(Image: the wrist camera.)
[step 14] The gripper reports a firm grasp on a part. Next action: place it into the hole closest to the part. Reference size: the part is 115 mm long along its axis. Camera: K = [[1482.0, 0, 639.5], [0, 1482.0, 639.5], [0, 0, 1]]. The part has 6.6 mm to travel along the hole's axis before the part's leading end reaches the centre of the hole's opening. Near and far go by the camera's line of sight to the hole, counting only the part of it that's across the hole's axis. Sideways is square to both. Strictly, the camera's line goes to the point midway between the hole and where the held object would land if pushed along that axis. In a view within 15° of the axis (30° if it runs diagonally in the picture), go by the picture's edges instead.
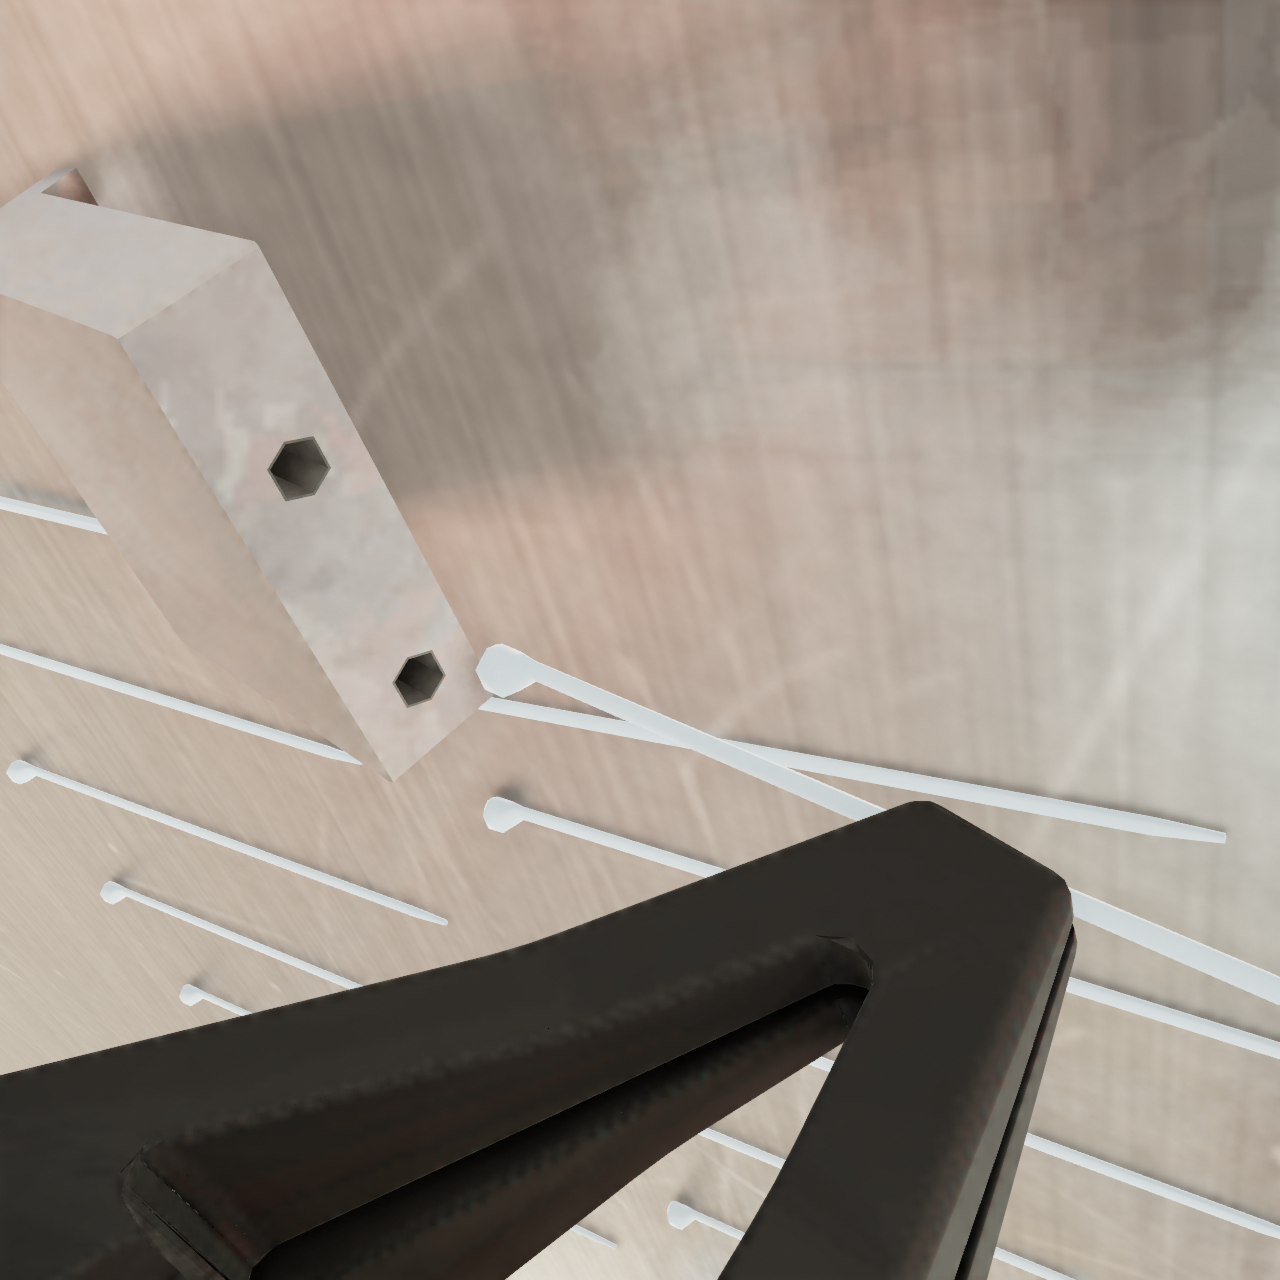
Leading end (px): (485, 662)
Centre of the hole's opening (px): (419, 678)
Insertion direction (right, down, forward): [-0.65, -0.29, 0.70]
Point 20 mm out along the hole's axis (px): (541, 748)
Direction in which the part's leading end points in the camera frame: [-0.74, -0.29, 0.60]
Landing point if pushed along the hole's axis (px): (447, 642)

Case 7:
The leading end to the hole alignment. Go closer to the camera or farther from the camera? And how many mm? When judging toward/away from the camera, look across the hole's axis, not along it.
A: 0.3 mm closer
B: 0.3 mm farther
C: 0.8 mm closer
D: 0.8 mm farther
C

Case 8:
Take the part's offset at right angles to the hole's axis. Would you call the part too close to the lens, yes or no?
No

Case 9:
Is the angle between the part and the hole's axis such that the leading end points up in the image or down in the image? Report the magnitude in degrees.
Down, 3°

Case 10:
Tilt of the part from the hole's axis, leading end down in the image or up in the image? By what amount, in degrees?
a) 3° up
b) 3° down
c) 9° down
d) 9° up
b

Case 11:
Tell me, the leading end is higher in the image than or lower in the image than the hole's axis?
Higher

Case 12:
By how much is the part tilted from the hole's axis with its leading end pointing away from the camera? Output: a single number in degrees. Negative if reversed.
-7

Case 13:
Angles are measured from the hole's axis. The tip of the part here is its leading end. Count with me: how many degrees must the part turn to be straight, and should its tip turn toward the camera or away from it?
7 degrees, away from the camera.
